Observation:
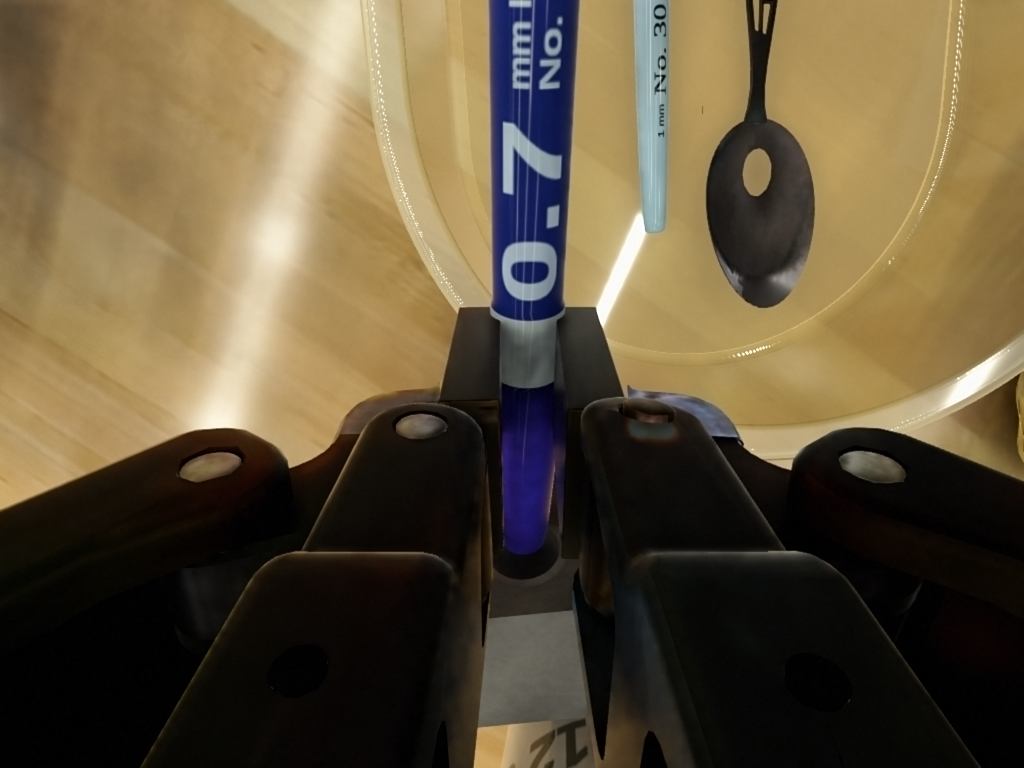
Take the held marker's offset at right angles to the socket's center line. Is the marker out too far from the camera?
Yes

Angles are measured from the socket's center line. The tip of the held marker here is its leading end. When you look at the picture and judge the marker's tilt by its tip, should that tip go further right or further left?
The tip should go further right.

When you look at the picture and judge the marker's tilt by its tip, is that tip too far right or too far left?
The tip is too far left.

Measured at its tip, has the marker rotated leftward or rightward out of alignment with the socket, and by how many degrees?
Leftward, 3.9°
